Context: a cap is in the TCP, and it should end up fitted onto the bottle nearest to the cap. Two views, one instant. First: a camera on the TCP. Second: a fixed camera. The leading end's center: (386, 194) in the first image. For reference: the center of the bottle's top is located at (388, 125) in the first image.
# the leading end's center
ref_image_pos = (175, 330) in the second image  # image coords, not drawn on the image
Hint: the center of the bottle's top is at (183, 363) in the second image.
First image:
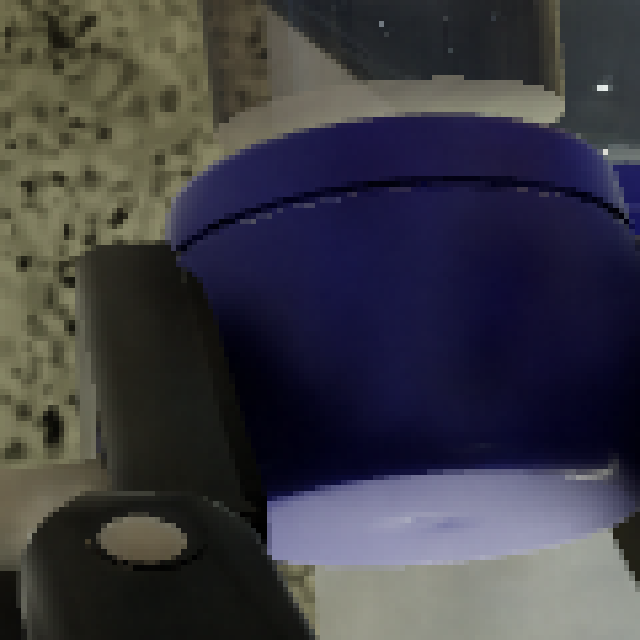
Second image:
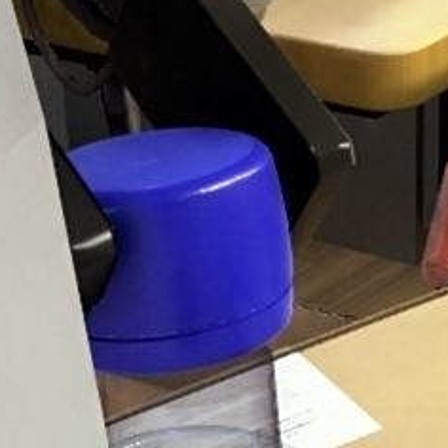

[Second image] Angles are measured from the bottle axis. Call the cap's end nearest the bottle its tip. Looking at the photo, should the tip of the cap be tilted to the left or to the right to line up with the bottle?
To the left.
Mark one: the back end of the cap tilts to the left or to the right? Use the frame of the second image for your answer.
left
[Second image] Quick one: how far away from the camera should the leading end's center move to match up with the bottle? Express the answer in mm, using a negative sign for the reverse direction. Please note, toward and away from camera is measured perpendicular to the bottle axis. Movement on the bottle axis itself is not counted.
0
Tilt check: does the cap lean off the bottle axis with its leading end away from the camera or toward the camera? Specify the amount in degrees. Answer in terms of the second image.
5.9° toward
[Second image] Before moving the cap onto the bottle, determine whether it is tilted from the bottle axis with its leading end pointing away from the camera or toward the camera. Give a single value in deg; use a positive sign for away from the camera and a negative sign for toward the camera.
-5.9
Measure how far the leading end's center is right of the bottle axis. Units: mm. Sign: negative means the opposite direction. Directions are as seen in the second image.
-1
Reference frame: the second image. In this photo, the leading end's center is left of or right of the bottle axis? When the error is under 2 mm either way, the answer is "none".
none
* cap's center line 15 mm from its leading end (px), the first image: (412, 416)
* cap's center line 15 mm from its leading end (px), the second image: (157, 213)
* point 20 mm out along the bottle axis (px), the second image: (172, 213)
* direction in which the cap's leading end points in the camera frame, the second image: [0.12, 0.90, 0.43]
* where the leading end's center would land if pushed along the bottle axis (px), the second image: (178, 364)
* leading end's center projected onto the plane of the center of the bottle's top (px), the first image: (379, 125)
